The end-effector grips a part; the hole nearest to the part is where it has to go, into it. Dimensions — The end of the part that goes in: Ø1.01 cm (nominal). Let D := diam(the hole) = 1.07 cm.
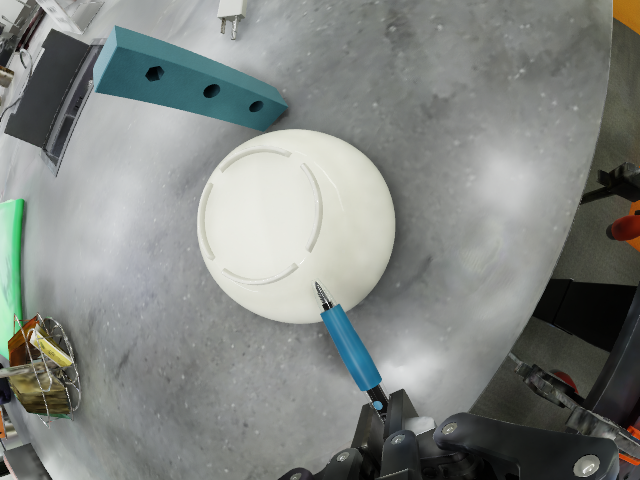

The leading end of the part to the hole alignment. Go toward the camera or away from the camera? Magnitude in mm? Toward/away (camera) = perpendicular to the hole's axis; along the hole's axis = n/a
toward, 2.0 mm

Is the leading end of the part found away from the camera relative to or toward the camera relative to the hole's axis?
away

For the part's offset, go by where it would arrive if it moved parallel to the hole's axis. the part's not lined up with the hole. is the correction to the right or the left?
to the left

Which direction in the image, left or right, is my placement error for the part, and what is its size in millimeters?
Right, 1.9 mm

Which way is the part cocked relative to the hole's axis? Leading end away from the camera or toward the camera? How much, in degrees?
toward, 3.4 degrees

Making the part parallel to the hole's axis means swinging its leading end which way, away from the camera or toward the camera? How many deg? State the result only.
away, 3.4 degrees

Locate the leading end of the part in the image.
(314, 279)

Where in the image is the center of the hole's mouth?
(211, 91)

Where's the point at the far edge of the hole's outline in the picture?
(214, 96)

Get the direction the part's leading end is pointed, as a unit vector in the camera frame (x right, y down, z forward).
[-0.47, -0.87, 0.16]

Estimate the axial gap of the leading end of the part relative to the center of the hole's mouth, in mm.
123.7 mm

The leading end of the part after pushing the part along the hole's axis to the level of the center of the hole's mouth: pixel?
(215, 91)

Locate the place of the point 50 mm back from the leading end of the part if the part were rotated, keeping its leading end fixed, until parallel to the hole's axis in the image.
(369, 377)

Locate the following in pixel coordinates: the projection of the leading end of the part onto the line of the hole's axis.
(310, 281)
